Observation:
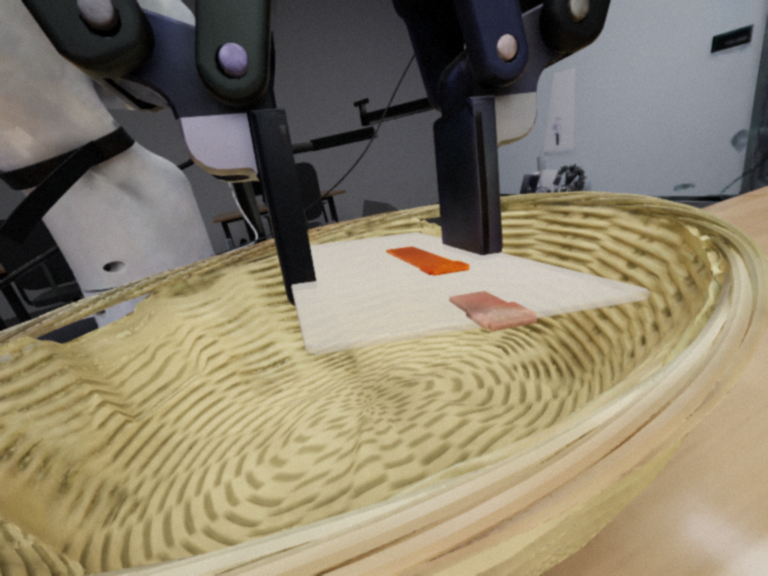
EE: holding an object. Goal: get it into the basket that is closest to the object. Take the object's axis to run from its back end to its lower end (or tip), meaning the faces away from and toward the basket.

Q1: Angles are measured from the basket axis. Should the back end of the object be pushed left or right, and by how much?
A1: Left, 7°
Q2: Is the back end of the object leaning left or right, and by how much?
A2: Right, 7°
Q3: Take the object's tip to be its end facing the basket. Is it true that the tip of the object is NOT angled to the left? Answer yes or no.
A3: no
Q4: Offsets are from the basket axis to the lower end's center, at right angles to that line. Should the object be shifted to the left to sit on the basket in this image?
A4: Yes
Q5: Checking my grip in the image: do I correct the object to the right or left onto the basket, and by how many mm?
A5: Left, 15.4 mm
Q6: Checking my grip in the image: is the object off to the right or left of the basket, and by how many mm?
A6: Right, 15.4 mm
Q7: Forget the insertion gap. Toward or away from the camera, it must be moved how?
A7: Away from the camera
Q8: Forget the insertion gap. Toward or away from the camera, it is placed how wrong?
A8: Too much toward the camera
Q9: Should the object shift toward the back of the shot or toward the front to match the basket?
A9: Toward the back
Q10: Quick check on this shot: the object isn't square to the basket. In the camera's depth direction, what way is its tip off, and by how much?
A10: Toward the camera, 4°
